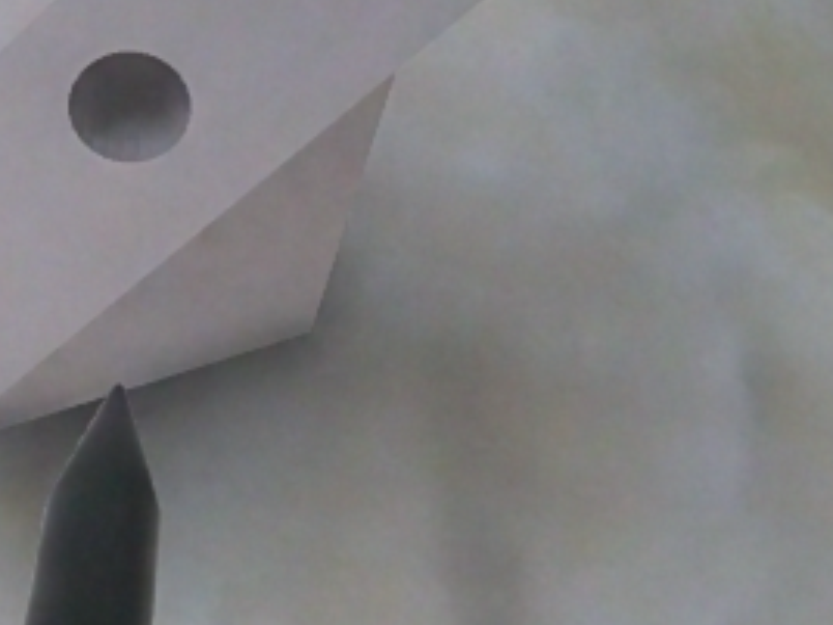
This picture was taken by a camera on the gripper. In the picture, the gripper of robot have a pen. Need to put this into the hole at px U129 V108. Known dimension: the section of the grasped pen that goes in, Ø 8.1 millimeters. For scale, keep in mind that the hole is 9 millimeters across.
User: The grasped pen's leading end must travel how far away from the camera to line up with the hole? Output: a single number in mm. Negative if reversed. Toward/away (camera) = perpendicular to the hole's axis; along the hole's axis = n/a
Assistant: -18

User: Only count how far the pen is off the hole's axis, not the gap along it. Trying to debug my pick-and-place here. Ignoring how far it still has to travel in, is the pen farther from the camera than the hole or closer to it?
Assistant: Farther

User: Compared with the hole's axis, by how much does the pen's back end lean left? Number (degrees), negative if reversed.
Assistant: 0.7
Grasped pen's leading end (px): (119, 384)
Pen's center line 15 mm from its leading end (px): (103, 507)
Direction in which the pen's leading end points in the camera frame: [0.13, -0.59, 0.80]
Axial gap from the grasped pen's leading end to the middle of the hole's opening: 10 mm
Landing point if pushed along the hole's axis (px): (126, 314)
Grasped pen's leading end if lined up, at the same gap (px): (121, 172)
